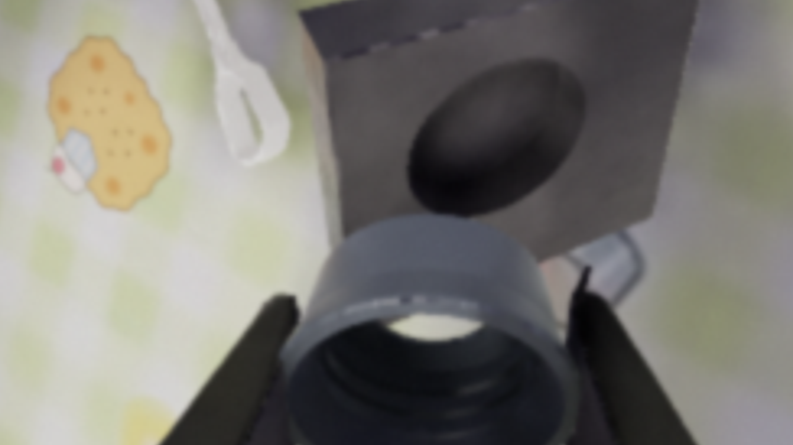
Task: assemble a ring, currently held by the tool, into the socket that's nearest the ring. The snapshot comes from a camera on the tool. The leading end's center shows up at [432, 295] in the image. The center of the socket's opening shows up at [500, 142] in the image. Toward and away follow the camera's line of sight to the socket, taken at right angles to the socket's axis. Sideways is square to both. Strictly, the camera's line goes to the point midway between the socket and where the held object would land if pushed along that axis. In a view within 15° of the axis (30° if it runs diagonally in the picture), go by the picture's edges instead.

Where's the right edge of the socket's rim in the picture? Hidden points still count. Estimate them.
[583, 88]
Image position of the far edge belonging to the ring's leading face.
[470, 366]
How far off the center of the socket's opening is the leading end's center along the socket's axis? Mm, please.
24.4 mm
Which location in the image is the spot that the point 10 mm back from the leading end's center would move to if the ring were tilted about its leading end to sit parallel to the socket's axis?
[464, 361]
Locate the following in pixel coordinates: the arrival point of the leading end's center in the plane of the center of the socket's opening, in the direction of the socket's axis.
[370, 171]
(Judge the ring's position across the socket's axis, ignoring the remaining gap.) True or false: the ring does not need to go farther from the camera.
False
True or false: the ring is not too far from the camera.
True
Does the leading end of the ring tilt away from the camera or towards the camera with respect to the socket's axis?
Away
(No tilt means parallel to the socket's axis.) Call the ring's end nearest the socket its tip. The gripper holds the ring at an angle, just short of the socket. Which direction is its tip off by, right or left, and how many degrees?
Right, 23 degrees
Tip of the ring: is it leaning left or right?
Right.
